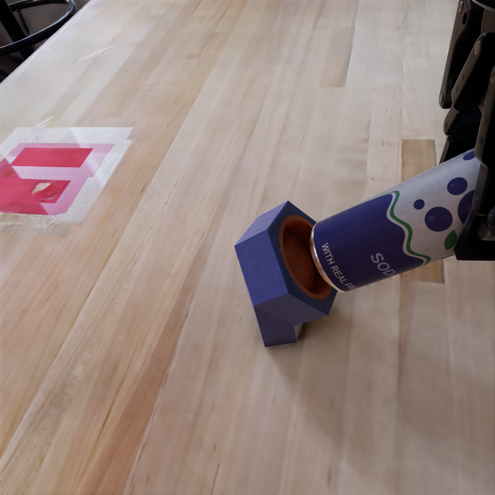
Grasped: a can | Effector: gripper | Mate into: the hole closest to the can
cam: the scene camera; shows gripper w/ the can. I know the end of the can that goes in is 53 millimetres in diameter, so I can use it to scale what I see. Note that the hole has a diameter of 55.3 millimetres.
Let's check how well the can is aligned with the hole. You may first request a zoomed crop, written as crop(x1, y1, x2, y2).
crop(225, 140, 495, 410)
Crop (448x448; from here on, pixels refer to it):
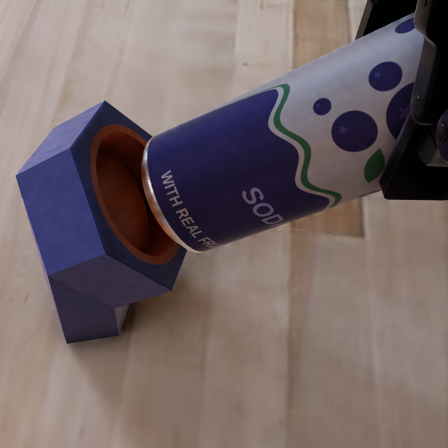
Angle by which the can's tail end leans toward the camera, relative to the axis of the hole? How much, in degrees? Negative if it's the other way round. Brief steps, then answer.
If it were straight, the can would be seen about 62° from end-on
It's seen about 65° from end-on
Its tail end leans 65 - 62 = 3° away from the camera, so its leading end points toward the camera
Answer: -3
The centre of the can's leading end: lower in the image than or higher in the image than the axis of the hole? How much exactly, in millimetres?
6.8 mm lower
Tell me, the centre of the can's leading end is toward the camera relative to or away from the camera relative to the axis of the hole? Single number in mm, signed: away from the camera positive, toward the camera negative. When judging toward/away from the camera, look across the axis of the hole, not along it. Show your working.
Leading end at (170, 197), hole at (138, 192)
Gap along the axis ≈ 6.4 mm
Pushed straight in, it lands at (158, 201)
Its miss has a component of 14.3 px away from the camera
Scale that way ≈ 1.16 px/mm
Offset = 14.3 / 1.16 = 12.3 mm
Answer: 12.3
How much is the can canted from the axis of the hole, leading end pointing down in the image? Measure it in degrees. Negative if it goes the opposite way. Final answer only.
0
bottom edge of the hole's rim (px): (164, 253)
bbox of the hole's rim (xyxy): [96, 131, 176, 255]
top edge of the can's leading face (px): (149, 148)
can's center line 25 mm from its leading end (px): (222, 175)
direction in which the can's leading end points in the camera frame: [-0.74, 0.36, 0.57]
